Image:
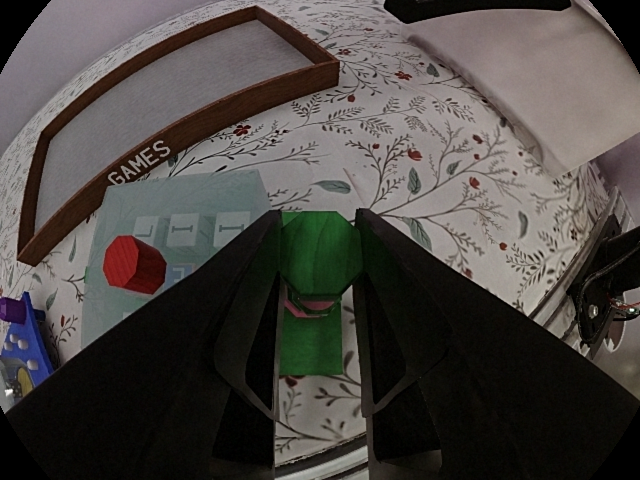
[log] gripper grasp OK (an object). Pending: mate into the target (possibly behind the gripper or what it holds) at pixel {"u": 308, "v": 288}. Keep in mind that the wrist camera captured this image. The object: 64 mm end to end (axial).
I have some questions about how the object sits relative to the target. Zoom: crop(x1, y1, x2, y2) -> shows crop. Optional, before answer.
crop(270, 210, 420, 360)
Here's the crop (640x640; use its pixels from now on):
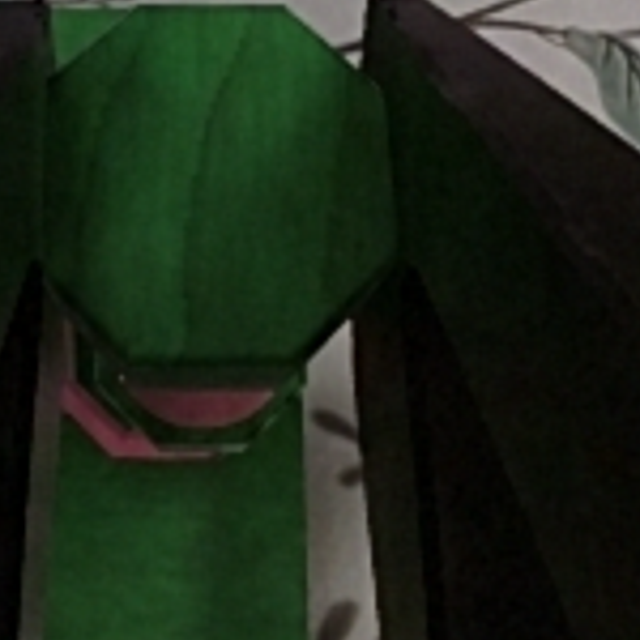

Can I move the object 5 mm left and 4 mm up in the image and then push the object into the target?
Not yet. Swing the object's upper end 3.5° down in the image, pivoting on its lower end. Then make that move, and push it straight in.

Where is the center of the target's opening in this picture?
(165, 333)

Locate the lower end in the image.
(201, 357)

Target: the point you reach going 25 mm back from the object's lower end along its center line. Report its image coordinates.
(203, 312)

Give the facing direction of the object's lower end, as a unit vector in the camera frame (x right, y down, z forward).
[-0.02, 0.37, 0.93]

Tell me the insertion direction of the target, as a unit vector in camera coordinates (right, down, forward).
[-0.01, 0.31, 0.95]

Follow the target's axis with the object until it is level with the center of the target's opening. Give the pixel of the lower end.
(201, 367)

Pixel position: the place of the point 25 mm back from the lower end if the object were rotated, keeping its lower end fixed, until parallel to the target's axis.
(201, 328)
